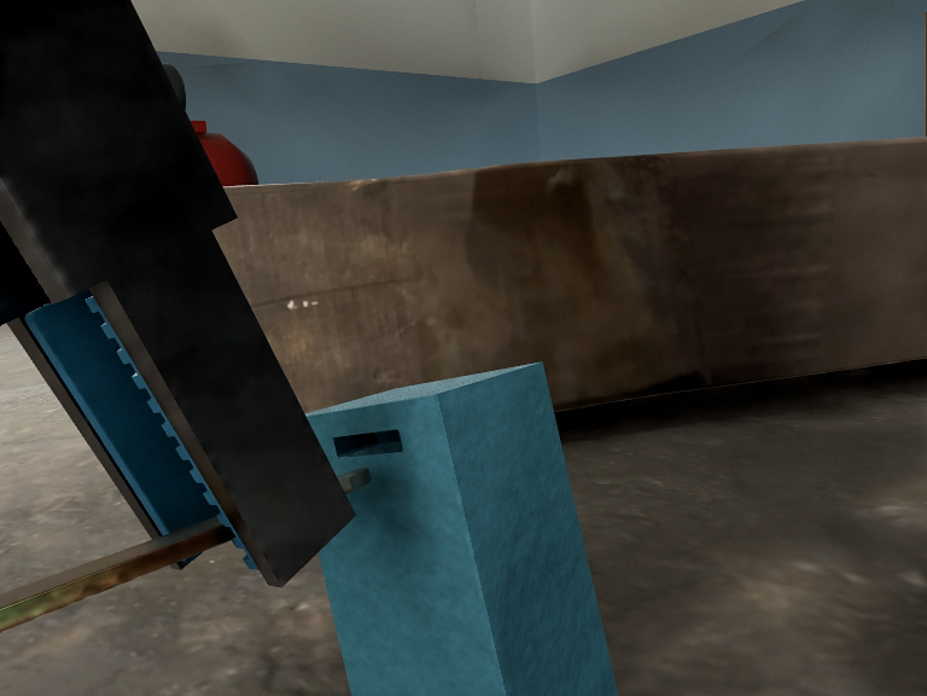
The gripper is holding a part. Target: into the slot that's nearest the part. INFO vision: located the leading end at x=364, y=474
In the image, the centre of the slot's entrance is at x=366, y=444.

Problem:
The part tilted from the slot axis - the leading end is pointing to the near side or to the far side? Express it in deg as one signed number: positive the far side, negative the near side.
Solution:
-1
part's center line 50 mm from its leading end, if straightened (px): x=101, y=574

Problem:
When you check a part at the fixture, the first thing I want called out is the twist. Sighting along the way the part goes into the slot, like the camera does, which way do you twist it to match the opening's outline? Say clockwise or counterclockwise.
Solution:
clockwise
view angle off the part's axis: 53 degrees
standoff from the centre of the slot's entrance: 2.6 mm
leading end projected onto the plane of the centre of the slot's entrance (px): x=374, y=470
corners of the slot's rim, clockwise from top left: x=332, y=437, x=398, y=429, x=403, y=451, x=337, y=458
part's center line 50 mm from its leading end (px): x=99, y=574

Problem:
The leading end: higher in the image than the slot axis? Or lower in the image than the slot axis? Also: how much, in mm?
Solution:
lower, 5.3 mm

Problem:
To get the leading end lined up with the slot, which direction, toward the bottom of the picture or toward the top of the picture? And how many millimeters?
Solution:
up, 5.3 mm
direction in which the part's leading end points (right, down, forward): [0.66, -0.16, 0.74]
